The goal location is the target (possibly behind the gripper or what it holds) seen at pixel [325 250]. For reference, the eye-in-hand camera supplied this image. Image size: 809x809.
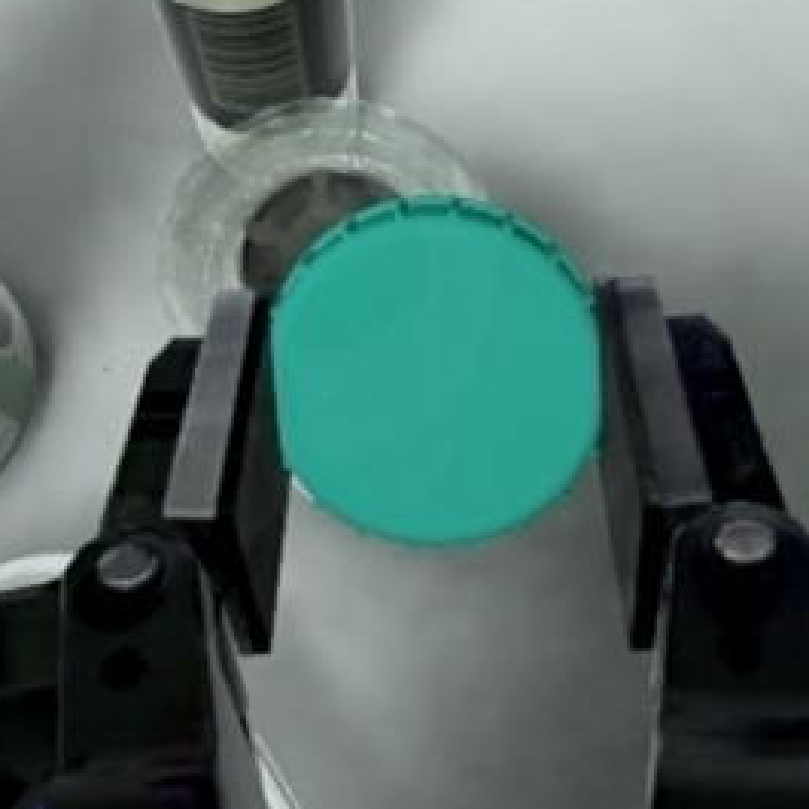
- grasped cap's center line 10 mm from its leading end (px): (434, 386)
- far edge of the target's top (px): (313, 95)
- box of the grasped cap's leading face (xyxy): [267, 194, 606, 523]
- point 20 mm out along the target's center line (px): (313, 193)
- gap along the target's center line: 12.7 mm
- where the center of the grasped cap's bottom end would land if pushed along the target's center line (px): (434, 388)
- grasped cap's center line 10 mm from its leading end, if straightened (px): (437, 343)
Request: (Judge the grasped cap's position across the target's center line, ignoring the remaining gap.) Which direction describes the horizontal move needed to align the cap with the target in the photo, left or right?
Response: Left
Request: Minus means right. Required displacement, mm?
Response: 12.4 mm
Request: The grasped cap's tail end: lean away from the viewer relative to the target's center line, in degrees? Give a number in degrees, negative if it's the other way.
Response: -27.5
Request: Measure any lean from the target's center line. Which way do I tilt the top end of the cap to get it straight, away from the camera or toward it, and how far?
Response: Away from the camera, 27.5 degrees
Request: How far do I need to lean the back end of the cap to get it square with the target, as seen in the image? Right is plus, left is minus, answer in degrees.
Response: 5.0°
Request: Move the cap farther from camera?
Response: Yes
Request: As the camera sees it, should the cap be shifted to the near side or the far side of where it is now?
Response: the far side
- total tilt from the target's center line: 27.9°
